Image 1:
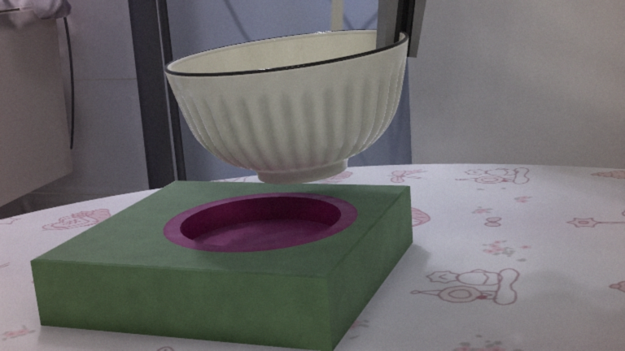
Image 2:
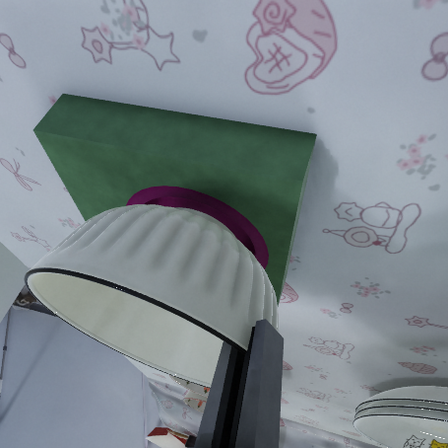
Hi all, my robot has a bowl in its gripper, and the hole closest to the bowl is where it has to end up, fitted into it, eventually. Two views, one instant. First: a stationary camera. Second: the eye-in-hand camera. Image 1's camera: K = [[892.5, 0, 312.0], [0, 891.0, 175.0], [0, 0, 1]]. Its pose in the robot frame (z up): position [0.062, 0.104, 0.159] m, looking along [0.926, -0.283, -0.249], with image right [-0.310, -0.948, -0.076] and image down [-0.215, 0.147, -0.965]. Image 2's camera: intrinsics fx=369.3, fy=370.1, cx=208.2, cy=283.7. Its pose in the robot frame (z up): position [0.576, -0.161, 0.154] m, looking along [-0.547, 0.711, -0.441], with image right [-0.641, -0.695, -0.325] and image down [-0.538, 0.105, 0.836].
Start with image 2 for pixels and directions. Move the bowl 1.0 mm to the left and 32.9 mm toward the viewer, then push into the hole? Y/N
No. That move goes the wrong way. Swing the bowl's tail end 3° toward the viewer, pivoting on its leading end. Move the bowl 1.0 mm to the left and 32.9 mm away from the viewer. Then guide it straight in.
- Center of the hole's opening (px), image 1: (260, 219)
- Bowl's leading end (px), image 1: (302, 170)
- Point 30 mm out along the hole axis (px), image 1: (255, 159)
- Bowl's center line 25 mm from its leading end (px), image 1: (296, 123)
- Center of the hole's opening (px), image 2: (195, 241)
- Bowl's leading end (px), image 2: (198, 237)
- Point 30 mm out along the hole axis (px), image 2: (177, 281)
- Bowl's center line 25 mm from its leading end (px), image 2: (180, 276)
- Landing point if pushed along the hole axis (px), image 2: (209, 213)
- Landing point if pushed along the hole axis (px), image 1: (305, 201)
